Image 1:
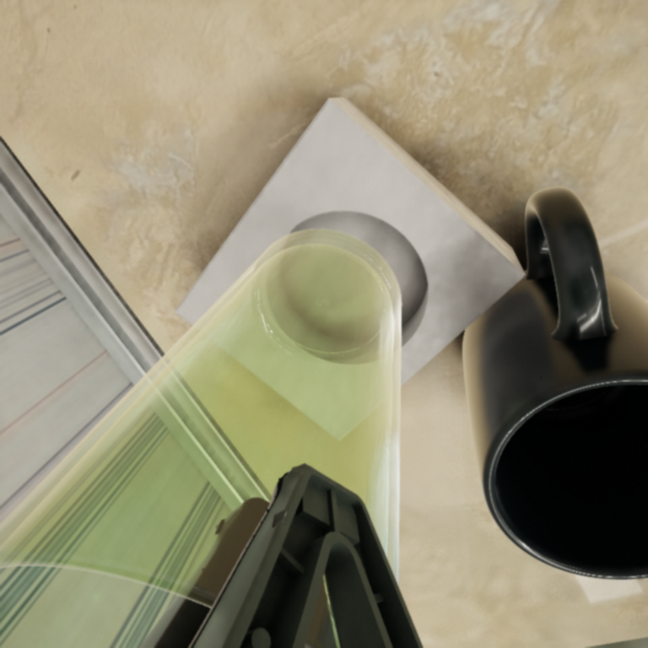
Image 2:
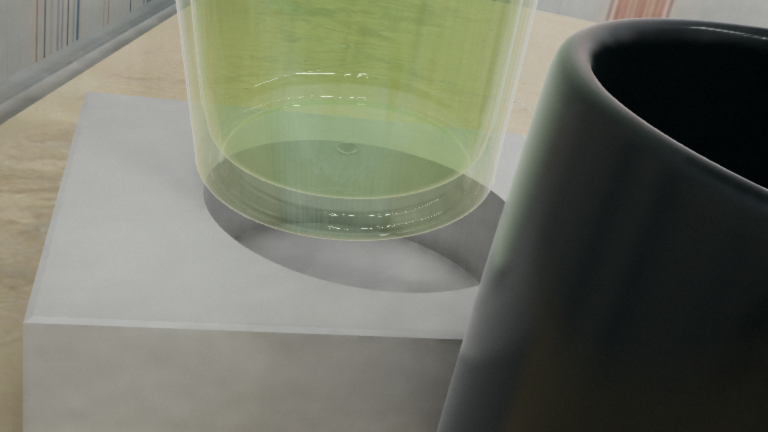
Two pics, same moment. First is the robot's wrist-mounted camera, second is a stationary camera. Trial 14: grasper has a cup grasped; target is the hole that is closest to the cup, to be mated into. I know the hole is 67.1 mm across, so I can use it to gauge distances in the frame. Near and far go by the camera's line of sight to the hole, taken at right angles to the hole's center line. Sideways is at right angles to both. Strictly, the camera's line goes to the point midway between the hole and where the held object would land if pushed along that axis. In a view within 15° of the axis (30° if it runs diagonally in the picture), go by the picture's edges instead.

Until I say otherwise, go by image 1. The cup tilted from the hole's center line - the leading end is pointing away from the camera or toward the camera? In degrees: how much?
Toward, 8.1 degrees
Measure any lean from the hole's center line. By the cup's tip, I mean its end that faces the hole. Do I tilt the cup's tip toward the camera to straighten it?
No.
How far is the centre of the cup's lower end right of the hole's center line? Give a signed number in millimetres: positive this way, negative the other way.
-6.0
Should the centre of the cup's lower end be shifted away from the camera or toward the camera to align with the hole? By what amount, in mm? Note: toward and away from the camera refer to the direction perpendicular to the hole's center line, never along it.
Toward, 3.4 mm
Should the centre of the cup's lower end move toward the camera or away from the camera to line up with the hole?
Toward
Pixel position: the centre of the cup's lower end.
(325, 299)
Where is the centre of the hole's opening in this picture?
(344, 292)
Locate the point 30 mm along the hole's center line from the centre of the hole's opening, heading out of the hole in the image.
(331, 321)
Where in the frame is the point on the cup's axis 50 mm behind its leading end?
(293, 376)
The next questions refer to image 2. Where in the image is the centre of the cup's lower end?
(346, 162)
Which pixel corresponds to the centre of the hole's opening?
(367, 205)
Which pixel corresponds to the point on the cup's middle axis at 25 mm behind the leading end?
(353, 48)
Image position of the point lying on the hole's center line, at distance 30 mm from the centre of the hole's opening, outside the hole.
(393, 67)
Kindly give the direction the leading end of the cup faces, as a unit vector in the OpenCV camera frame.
[-0.07, 0.84, 0.53]
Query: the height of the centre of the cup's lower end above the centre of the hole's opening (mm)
7.2 mm
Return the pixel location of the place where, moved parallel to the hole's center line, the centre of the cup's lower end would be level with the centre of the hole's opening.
(341, 193)
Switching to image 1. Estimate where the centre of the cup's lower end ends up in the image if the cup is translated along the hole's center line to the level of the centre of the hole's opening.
(328, 292)
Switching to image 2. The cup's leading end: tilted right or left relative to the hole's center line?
Right
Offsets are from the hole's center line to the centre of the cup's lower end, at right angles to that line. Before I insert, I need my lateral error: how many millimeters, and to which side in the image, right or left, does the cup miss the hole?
5.8 mm, left
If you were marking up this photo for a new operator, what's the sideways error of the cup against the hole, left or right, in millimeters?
Left, 5.8 mm
